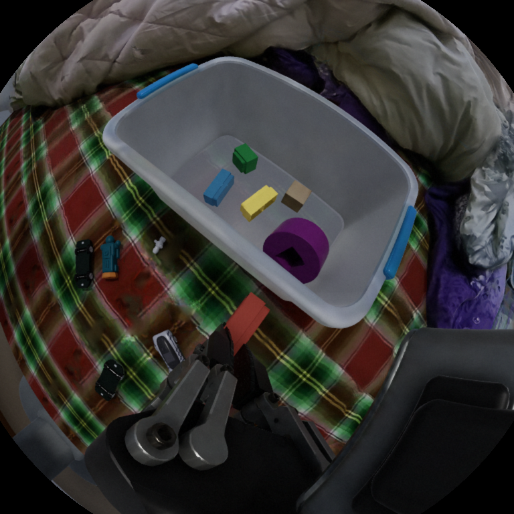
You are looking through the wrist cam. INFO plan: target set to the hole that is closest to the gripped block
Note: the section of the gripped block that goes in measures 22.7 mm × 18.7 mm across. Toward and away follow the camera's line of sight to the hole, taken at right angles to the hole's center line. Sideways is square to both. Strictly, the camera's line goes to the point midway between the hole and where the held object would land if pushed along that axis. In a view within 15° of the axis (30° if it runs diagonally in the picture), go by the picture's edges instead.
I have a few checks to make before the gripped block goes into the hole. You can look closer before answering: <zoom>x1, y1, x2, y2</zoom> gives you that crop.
<zoom>230, 180, 400, 350</zoom>
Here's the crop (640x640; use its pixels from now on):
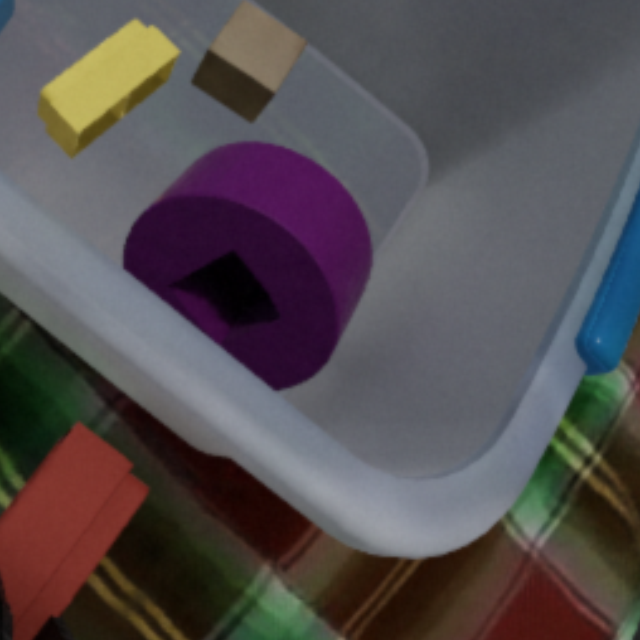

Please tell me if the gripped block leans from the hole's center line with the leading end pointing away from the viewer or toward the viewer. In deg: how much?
19 degrees toward

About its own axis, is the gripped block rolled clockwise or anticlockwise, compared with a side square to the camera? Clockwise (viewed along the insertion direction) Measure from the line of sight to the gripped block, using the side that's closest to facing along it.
Clockwise

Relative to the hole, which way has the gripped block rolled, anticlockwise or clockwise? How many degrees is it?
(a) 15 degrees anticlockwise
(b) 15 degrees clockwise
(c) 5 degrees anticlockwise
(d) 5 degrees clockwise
a

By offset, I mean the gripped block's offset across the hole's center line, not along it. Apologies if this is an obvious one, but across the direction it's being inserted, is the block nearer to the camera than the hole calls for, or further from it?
nearer

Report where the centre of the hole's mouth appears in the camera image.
(225, 300)

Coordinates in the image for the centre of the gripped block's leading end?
(105, 459)

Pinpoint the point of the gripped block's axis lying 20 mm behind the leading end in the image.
(45, 539)

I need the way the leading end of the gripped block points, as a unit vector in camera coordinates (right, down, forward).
[0.58, -0.72, 0.38]

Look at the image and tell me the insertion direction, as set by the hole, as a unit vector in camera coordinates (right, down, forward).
[0.52, -0.55, 0.65]

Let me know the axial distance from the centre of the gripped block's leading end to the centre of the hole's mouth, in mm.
60.1

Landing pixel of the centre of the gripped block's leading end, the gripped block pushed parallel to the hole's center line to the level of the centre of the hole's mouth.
(232, 291)

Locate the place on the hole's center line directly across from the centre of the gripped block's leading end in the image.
(99, 467)

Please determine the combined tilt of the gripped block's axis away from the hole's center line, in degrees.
19

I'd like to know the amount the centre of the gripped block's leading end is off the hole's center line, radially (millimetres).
4.0
